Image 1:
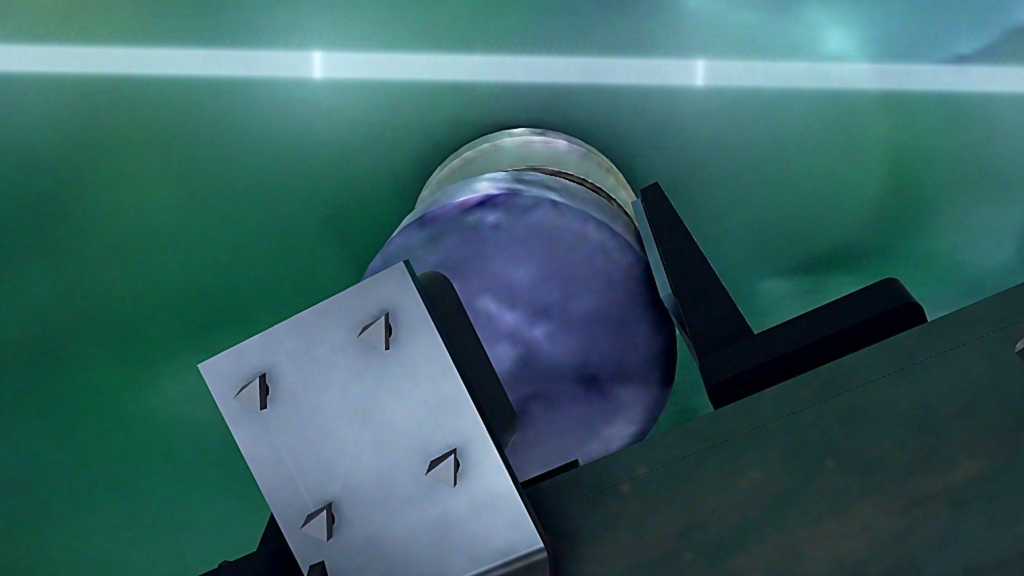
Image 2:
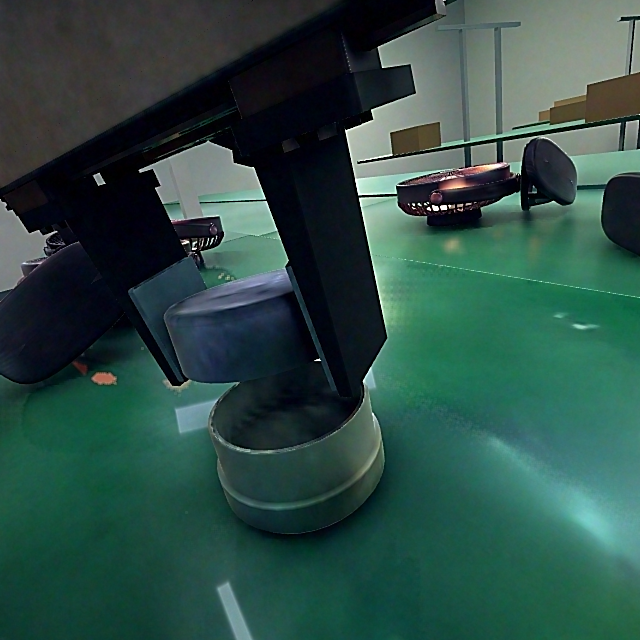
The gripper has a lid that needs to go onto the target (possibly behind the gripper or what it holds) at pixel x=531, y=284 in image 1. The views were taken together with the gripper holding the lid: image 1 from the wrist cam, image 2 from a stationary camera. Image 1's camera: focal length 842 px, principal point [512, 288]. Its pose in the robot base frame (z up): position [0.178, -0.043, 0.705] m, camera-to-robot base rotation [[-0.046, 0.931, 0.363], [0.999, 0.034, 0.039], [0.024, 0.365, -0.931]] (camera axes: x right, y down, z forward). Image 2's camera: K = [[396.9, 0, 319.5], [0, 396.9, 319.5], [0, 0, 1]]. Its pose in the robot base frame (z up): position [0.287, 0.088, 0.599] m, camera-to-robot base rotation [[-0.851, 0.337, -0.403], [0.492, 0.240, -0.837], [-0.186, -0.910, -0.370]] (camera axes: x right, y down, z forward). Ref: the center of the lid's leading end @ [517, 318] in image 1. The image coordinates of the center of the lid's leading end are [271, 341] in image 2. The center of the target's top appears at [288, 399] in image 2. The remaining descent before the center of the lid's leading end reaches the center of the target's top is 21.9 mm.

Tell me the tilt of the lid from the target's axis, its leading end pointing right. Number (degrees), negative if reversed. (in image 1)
+6
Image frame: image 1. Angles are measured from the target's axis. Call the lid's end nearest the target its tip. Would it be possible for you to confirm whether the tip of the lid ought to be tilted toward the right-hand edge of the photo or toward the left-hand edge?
It ought to be tilted toward the left-hand edge.
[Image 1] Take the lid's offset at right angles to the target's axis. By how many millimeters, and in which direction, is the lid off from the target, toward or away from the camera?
1 mm toward the camera
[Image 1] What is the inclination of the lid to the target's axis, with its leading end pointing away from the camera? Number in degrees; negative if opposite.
+2
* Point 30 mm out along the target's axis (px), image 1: [538, 338]
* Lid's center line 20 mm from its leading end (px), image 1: [509, 358]
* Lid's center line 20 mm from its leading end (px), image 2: [256, 286]
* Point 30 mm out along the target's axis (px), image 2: [268, 324]
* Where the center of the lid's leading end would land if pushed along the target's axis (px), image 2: [285, 393]
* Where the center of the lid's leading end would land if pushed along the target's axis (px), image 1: [514, 280]
